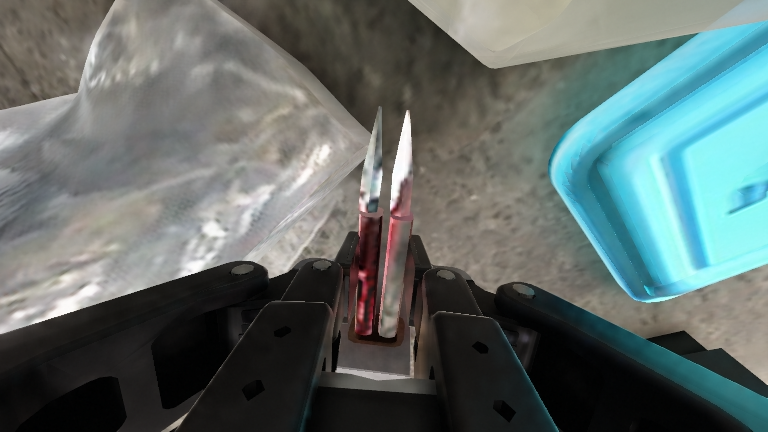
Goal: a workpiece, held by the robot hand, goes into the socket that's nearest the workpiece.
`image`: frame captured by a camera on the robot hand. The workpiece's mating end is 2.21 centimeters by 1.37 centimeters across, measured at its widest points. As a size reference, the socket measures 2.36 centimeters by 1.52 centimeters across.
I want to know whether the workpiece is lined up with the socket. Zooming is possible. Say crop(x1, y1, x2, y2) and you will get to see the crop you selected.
crop(200, 130, 420, 350)
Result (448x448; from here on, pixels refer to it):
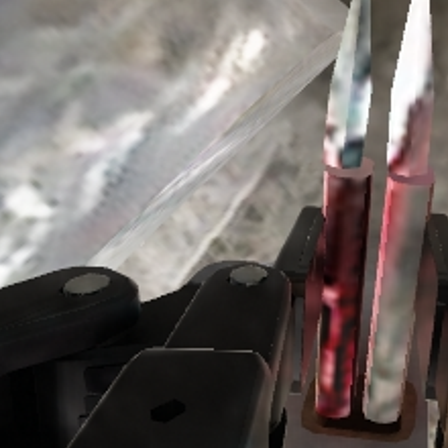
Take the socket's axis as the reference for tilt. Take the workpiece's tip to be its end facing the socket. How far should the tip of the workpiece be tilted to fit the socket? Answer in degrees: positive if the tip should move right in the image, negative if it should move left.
+4°
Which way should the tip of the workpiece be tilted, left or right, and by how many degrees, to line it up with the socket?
Right, 4 degrees
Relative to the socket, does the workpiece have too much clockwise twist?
No.
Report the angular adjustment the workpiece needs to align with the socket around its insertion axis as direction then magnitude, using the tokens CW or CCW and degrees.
CW 5
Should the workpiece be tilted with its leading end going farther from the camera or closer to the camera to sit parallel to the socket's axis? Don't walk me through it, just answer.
farther
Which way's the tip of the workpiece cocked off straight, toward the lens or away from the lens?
Toward
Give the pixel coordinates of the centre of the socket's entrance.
[360, 404]
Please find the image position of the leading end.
[359, 398]
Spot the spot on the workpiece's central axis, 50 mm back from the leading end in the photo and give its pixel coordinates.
[376, 226]
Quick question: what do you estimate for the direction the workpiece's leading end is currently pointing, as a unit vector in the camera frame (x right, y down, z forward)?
[-0.09, 0.93, 0.35]
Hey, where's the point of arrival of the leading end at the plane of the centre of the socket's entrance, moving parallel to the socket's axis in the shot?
[359, 403]
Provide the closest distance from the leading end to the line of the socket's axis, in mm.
0 mm
